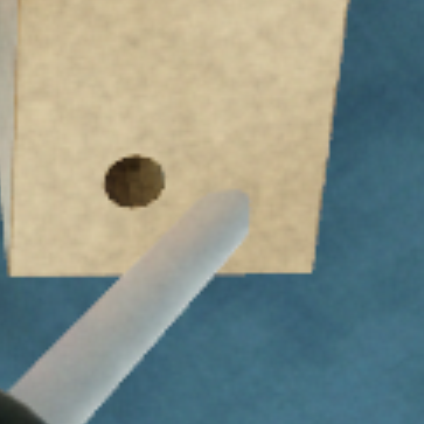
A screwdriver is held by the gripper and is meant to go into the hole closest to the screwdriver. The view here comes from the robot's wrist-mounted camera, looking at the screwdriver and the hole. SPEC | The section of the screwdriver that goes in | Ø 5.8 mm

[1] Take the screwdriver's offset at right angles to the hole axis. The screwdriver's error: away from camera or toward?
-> Toward the camera.
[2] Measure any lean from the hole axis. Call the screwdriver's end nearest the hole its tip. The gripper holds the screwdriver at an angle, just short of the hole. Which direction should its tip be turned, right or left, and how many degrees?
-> Left, 17 degrees
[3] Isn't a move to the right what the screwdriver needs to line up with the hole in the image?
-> No
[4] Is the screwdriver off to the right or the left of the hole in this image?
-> The right
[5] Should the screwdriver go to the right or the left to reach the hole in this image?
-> The left
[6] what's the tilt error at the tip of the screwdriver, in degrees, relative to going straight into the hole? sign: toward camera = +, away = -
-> -22°
